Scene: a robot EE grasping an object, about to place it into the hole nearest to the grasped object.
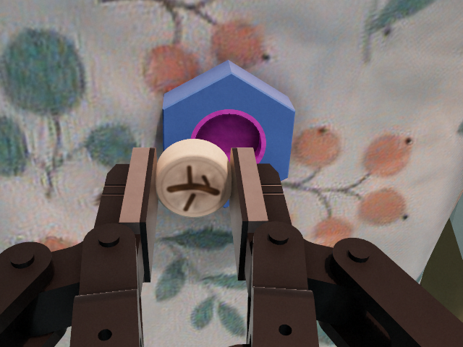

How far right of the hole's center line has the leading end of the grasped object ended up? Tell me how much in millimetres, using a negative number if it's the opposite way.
-13.1

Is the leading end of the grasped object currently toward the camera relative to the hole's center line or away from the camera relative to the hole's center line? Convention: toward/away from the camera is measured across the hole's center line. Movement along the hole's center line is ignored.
Toward

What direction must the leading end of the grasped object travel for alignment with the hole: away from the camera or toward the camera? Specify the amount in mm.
Away, 6.7 mm

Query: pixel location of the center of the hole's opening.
[228, 145]

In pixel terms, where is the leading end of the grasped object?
[193, 170]

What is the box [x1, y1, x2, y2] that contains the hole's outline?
[194, 113, 261, 174]

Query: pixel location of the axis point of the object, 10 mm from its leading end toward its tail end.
[193, 187]

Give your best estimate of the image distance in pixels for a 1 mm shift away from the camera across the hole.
2.3

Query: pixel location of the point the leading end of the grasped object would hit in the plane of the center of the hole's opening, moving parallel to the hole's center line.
[192, 132]

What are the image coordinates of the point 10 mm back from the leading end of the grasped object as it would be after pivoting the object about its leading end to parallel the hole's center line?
[194, 185]
